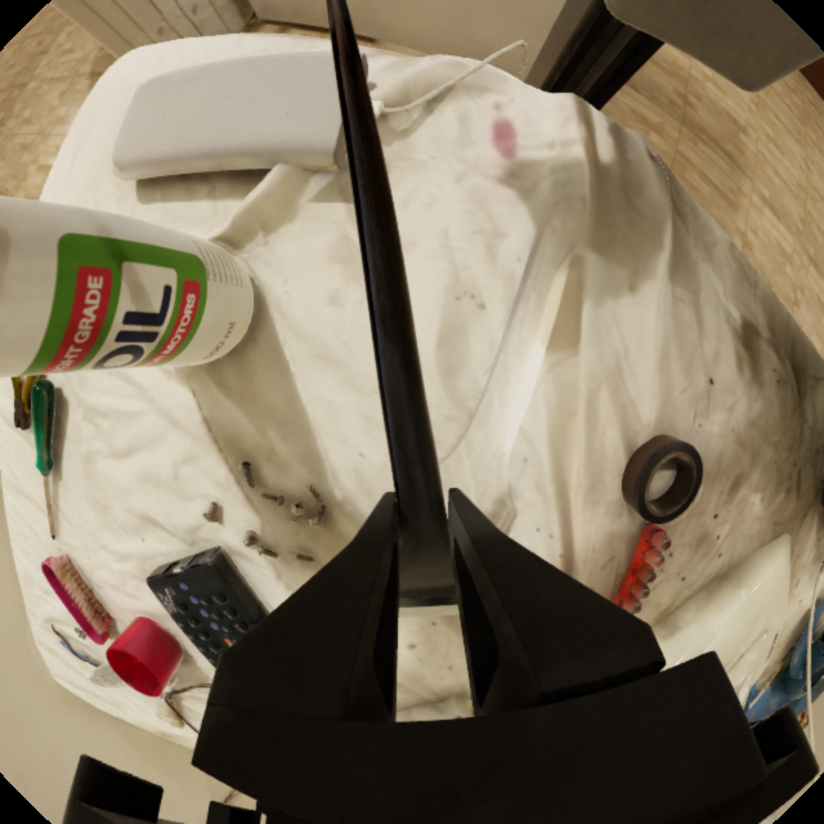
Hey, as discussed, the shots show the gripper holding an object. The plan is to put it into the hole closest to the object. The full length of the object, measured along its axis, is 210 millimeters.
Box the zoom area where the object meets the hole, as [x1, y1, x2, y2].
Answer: [240, 370, 550, 680]
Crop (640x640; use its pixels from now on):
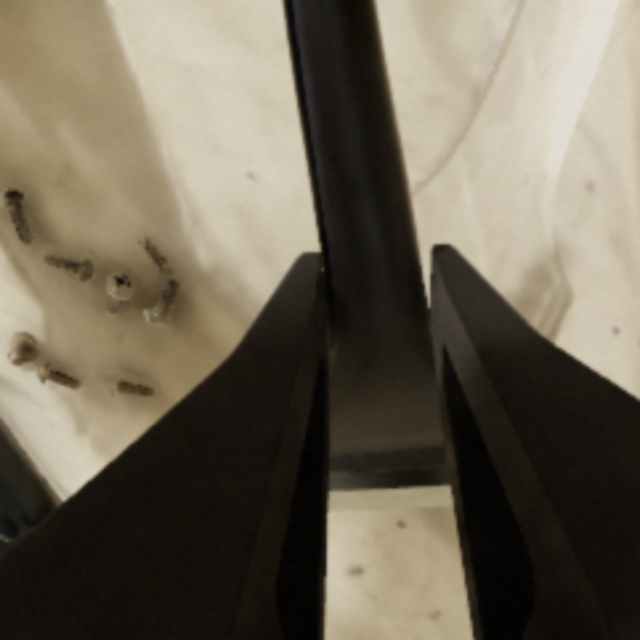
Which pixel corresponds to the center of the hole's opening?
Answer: [438, 460]
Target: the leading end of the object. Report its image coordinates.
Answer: [408, 464]
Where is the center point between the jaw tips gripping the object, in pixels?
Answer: [377, 279]
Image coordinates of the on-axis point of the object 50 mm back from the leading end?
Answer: [395, 395]
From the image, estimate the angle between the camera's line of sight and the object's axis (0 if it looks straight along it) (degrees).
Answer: 16°
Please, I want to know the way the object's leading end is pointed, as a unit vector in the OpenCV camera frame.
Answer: [0.11, 0.68, 0.72]
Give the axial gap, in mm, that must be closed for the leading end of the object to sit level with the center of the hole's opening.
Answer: 1.5 mm
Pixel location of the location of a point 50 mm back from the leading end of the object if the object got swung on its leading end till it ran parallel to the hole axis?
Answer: [414, 393]
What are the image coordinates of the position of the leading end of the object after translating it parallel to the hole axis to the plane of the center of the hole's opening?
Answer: [408, 466]
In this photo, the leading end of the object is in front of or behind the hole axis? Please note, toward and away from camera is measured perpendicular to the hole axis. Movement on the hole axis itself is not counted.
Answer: in front
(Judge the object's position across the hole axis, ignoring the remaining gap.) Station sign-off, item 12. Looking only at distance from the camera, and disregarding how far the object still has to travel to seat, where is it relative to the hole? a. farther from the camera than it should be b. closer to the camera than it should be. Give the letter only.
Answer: b
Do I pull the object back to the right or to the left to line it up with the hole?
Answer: right
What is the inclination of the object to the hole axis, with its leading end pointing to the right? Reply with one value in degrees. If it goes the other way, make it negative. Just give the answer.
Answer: +4
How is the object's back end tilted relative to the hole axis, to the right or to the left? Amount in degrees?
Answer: left, 4°
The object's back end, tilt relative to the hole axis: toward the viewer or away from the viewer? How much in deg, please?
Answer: toward, 1°
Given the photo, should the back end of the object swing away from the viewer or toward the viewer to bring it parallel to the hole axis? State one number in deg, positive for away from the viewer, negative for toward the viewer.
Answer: +1
